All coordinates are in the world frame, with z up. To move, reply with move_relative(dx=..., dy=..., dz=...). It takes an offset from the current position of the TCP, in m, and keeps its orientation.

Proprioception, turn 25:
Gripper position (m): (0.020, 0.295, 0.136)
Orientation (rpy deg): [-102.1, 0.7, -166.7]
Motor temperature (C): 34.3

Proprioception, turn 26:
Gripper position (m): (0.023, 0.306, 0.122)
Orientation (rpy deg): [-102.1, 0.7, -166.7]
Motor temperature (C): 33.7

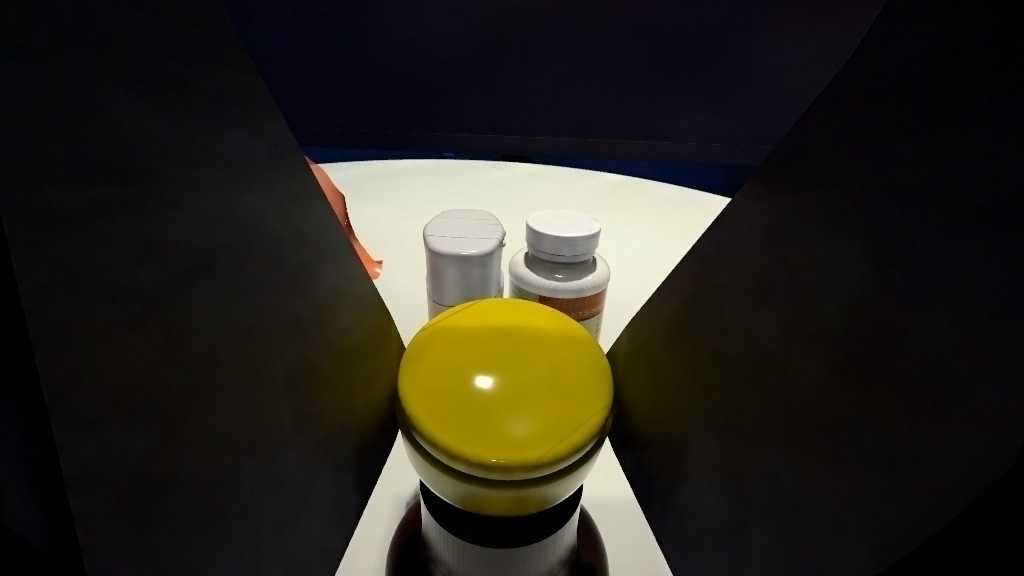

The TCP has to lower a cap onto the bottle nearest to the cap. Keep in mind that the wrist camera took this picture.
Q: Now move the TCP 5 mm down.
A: move_relative(dx=0.000, dy=0.000, dz=-0.005)

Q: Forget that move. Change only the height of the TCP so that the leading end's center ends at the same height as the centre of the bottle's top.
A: move_relative(dx=0.000, dy=0.000, dz=-0.010)

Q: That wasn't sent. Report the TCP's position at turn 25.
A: (0.020, 0.295, 0.136)

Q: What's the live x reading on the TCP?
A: 0.023 m
